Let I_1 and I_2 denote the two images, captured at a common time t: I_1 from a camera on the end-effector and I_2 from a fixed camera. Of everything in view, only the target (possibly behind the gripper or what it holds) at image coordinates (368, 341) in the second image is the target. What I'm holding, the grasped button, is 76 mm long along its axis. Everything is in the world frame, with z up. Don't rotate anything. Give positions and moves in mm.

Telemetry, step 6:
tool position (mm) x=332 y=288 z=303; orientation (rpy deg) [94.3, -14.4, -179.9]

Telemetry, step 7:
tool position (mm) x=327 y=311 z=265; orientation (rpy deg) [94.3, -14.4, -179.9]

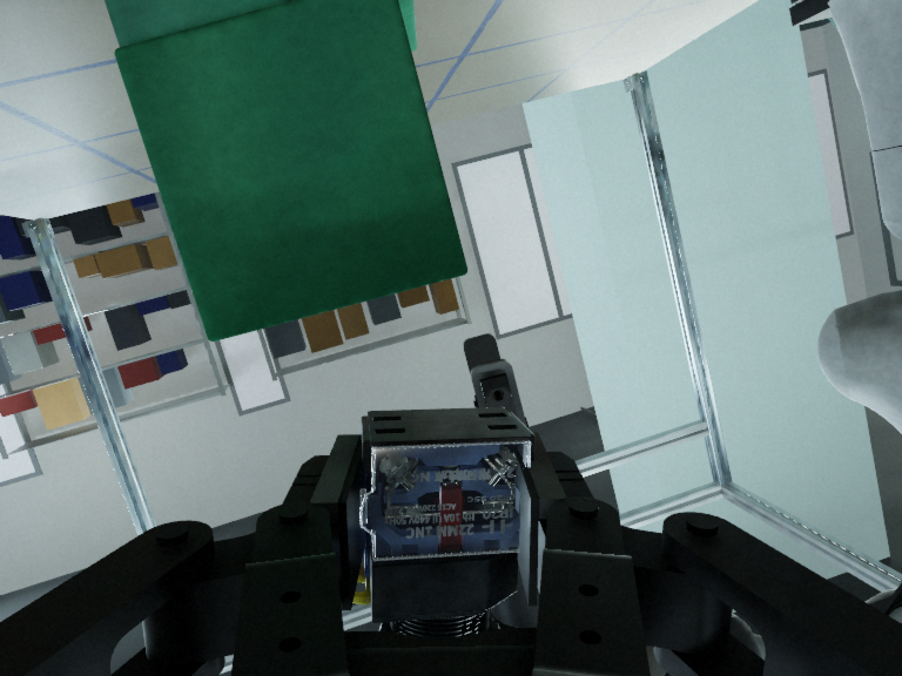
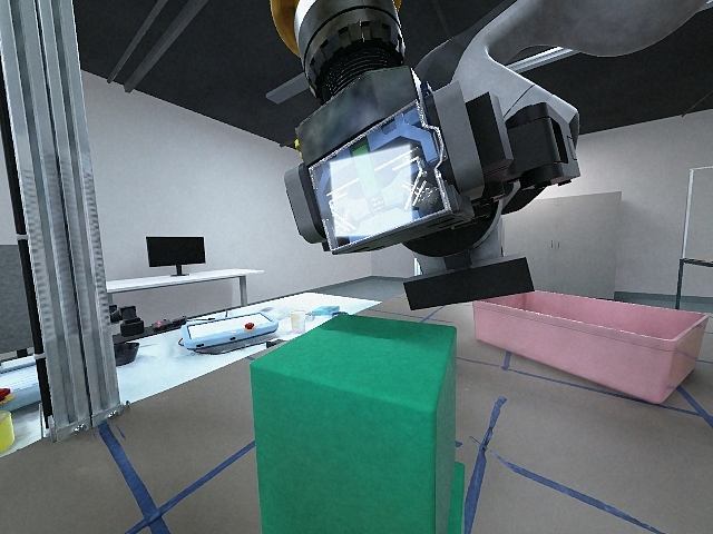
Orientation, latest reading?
[94.3, -14.4, -179.9]

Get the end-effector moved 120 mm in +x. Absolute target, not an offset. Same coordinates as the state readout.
x=447 y=311 z=265

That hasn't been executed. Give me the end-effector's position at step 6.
x=332 y=288 z=303
